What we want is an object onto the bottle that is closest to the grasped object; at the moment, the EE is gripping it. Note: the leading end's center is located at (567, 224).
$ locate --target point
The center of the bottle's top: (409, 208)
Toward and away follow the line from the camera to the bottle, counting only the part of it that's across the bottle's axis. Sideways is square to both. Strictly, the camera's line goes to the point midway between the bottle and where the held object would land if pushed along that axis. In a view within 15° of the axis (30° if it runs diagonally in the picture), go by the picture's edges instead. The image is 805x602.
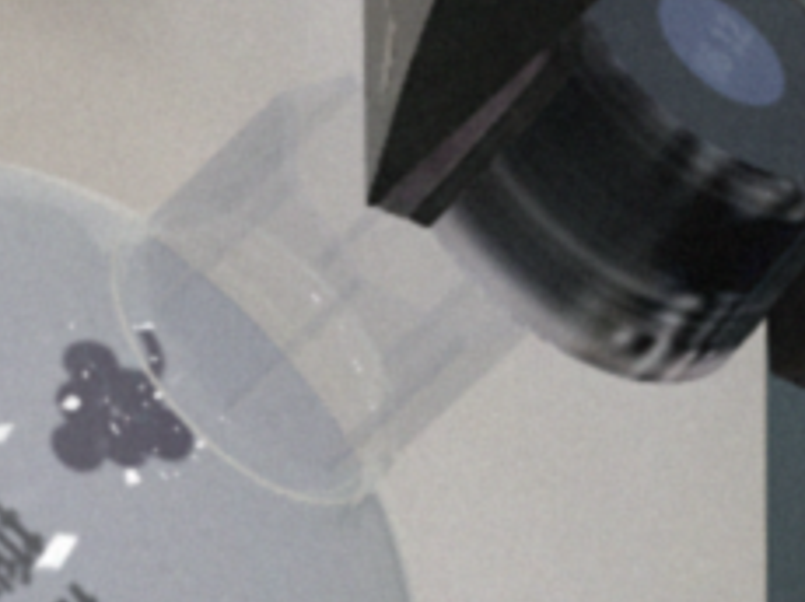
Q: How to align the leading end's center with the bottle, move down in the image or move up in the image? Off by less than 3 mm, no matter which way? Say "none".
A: Up
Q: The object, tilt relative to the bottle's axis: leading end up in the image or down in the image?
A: Down
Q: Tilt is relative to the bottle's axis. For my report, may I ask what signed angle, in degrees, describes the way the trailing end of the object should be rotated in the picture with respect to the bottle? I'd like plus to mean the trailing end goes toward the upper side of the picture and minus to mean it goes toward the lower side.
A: -5°
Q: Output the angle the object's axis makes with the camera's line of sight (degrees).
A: 59
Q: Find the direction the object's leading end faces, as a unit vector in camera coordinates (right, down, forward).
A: [-0.55, 0.64, 0.53]
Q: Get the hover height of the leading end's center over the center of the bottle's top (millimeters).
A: 9.5
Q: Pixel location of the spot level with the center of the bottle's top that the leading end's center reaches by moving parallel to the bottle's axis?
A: (486, 297)
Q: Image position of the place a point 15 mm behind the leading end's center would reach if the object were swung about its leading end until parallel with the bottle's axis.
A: (697, 106)
